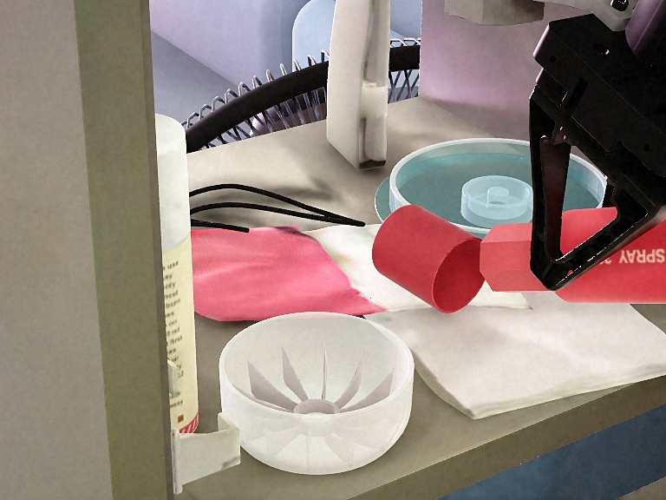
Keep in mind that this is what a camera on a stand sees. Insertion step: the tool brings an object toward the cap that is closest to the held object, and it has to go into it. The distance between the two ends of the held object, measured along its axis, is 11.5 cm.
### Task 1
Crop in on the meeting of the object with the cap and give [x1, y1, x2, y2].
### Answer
[296, 100, 666, 470]
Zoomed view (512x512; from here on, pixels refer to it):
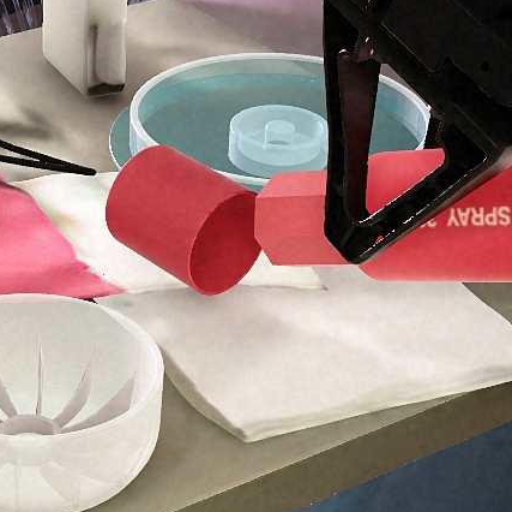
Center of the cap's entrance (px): [228, 243]
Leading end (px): [286, 220]
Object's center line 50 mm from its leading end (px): [422, 215]
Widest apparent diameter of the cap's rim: 108 px
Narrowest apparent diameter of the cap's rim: 62 px
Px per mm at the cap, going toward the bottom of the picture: 3.4
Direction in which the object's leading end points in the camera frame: [-0.64, 0.03, 0.77]
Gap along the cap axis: 15.0 mm
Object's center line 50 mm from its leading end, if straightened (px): [420, 295]
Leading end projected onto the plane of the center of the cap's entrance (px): [249, 199]
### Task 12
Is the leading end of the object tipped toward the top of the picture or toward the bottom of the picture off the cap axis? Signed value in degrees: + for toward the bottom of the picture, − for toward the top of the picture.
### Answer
+22
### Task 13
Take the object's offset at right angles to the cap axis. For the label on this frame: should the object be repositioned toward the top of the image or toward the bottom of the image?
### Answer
Bottom
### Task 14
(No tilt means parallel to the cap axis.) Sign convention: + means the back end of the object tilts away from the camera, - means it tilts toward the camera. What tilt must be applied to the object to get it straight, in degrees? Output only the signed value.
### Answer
+14
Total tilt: 26 deg
